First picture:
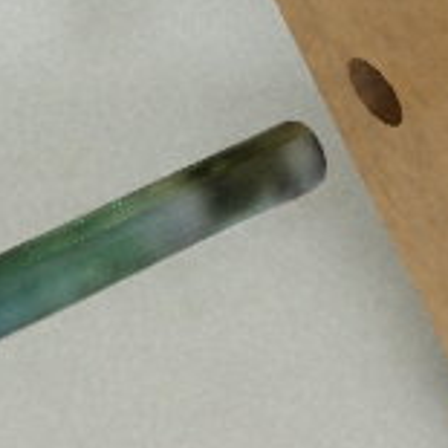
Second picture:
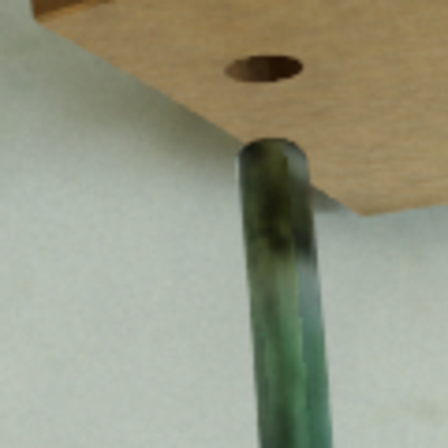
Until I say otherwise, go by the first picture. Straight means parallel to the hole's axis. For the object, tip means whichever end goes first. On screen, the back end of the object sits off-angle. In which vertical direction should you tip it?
Down
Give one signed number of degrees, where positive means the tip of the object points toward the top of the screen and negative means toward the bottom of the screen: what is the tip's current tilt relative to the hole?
-9
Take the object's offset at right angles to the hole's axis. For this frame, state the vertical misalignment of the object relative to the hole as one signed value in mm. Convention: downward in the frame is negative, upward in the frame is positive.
-1 mm
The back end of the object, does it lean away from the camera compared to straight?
No
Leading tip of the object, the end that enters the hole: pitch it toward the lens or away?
Toward the lens
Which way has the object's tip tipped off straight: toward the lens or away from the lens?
Away from the lens, by 8°.
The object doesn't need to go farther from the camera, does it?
No, it doesn't.
